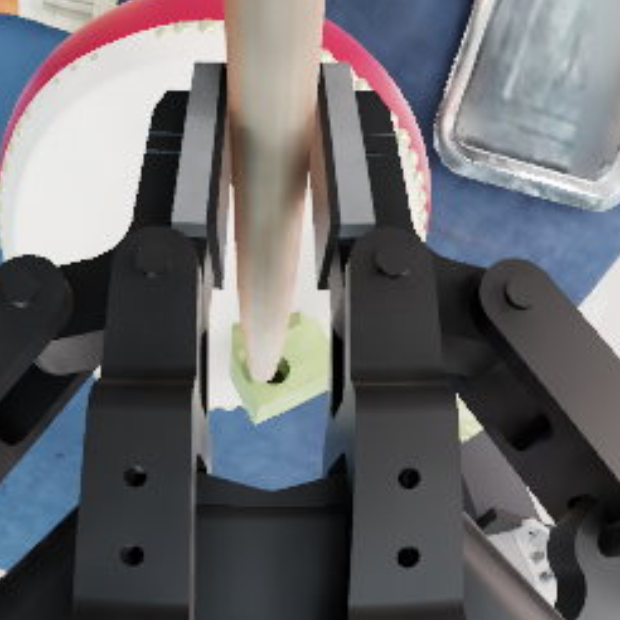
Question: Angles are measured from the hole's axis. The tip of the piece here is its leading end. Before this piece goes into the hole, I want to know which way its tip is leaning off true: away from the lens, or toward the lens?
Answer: Toward the lens
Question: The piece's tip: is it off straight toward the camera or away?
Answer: Toward, by 2.0°.
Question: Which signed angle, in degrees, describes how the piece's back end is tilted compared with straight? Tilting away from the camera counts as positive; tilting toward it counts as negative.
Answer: +2.0°
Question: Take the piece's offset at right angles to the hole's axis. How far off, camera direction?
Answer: 3.0 mm too close to the camera.
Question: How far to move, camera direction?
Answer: 3.0 mm away from the camera.
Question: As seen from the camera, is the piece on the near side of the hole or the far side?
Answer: near
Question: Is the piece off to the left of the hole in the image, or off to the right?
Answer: It's off to the left.
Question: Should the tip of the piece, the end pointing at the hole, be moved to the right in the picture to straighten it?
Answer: No
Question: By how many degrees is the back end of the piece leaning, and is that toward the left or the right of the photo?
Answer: 3.7°, toward the left.
